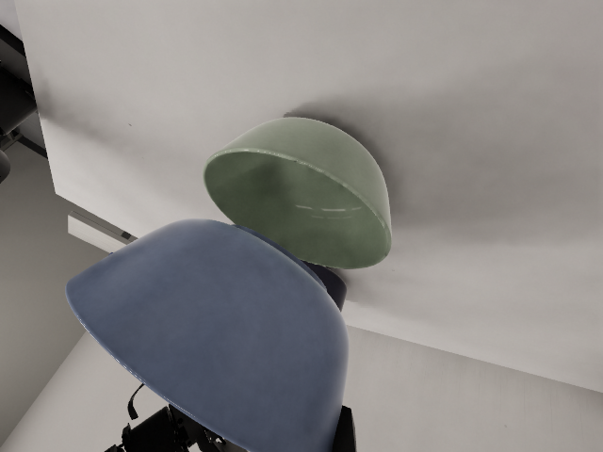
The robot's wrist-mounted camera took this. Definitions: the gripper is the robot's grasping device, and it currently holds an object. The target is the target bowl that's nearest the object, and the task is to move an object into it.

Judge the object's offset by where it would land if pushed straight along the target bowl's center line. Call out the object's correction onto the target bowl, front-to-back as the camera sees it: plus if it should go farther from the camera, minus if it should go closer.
+18 mm

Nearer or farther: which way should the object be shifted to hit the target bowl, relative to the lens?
Farther

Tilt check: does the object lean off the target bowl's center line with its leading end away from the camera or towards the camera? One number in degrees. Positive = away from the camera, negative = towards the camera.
-3

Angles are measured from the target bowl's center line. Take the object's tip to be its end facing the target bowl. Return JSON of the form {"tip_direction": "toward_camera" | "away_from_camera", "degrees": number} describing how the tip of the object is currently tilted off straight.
{"tip_direction": "toward_camera", "degrees": 3}

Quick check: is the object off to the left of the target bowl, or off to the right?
It's off to the right.

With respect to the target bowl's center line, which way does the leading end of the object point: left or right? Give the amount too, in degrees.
right, 10 deg
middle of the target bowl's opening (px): (291, 224)
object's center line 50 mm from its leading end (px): (218, 344)
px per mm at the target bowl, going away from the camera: 0.6
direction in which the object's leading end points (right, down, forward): [0.53, -0.76, 0.39]
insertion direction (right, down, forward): [0.37, -0.83, 0.43]
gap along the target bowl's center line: 34 mm
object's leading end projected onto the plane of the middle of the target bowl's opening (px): (298, 214)
